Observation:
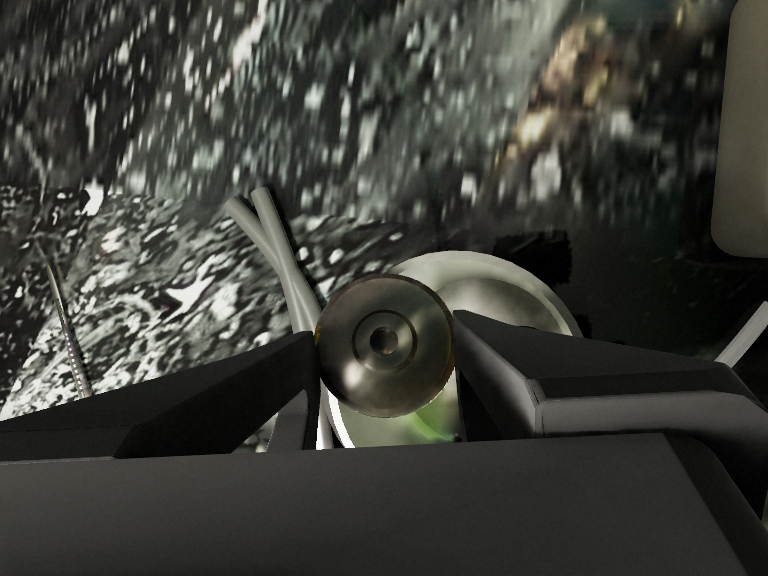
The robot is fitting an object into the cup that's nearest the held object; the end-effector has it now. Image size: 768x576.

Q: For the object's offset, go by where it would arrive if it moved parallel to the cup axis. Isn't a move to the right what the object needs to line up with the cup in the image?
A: Yes

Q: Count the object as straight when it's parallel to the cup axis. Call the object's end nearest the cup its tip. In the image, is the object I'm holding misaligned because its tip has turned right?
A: No

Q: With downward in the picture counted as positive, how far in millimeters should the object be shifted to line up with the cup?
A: +8.7 mm

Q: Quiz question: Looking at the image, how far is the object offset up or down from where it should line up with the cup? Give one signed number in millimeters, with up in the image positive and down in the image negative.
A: +8.7 mm

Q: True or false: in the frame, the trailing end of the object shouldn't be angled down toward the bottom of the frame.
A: False

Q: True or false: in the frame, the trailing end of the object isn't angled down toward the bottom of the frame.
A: True
